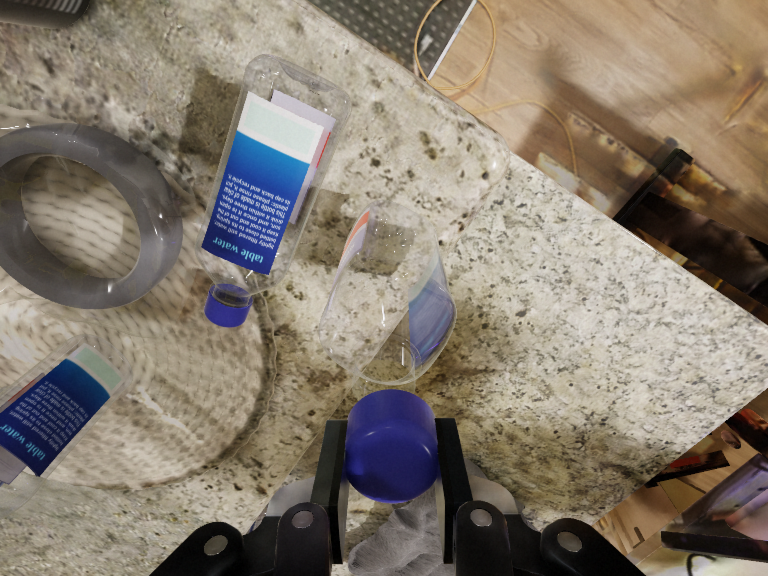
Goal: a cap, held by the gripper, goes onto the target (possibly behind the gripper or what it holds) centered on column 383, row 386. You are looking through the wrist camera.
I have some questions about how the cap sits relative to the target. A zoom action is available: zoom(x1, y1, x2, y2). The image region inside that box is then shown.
zoom(260, 320, 450, 510)
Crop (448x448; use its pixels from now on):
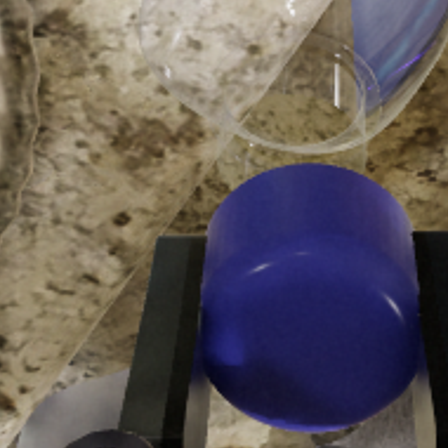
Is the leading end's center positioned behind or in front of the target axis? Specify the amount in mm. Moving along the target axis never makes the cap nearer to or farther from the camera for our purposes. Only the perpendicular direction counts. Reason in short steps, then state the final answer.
Leading end at (310, 255), target at (291, 156)
Gap along the axis ≈ 25.0 mm
Pushed straight on, it lands at (312, 148)
Its miss has a component of 9.6 px toward the viewer
Scale that way ≈ 4.79 px/mm
Offset = 9.6 / 4.79 = 2.0 mm
So: 2.0 mm in front
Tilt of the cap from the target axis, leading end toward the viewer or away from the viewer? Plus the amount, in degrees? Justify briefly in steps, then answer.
If it were straight, the cap would be seen about 44° from end-on
It's seen about 36° from end-on
Its rear end leans 44 - 36 = 8° toward the viewer, so its leading end points away from the viewer
So: 8 deg away
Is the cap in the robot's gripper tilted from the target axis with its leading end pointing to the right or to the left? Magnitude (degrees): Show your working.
Leading end at (310, 255)
20 mm back along its center line: (310, 352)
If it were straight, that would be at (308, 368)
The difference has a component of 1.5 px to the right
At about 7.84 px/mm, that's 1.5 / 7.84 = 0.2 mm
Its rear end leans asin(0.2 / 20) = 1° that way, so its leading end points to the left
So: 1 deg left
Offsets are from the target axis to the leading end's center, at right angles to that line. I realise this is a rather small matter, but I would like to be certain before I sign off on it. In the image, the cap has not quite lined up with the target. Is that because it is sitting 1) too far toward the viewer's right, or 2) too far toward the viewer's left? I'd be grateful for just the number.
1
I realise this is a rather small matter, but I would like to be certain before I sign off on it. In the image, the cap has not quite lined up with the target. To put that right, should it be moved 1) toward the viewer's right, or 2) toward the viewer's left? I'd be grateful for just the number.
2
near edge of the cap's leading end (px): (313, 161)
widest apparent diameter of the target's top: 151 px
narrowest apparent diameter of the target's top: 121 px
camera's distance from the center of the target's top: 17.7 cm
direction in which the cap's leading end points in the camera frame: [0.02, -0.31, 0.95]
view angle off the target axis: 38 deg
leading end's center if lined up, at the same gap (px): (285, 265)
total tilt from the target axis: 8 deg
